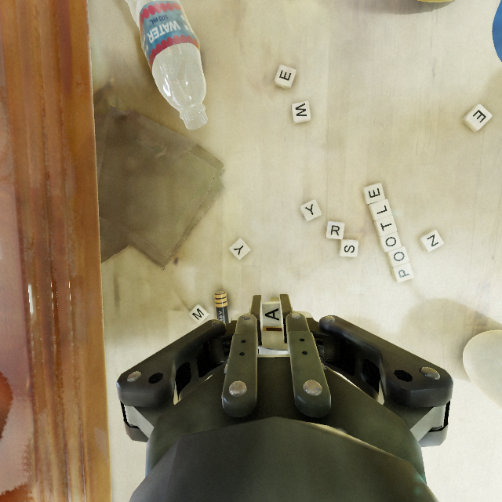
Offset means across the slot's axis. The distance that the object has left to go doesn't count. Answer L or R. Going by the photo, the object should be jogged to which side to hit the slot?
R
